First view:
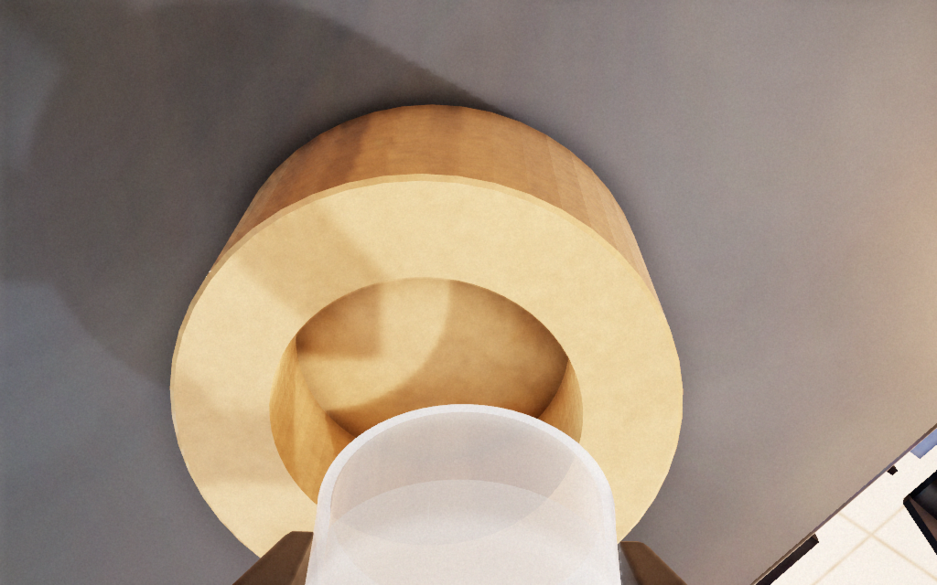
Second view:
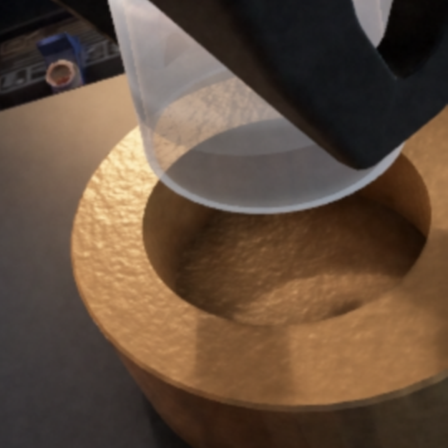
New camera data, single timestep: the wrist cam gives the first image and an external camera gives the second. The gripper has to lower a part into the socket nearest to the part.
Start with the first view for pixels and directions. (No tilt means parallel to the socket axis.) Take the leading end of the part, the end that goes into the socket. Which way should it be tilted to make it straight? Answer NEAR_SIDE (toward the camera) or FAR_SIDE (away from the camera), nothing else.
FAR_SIDE
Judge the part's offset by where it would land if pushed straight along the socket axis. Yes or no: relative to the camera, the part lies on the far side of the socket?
Yes
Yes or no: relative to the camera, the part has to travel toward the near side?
Yes
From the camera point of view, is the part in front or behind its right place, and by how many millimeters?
Behind, 7.1 mm
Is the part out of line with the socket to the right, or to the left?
right
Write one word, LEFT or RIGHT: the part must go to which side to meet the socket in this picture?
LEFT
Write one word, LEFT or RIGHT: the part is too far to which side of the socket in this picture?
RIGHT
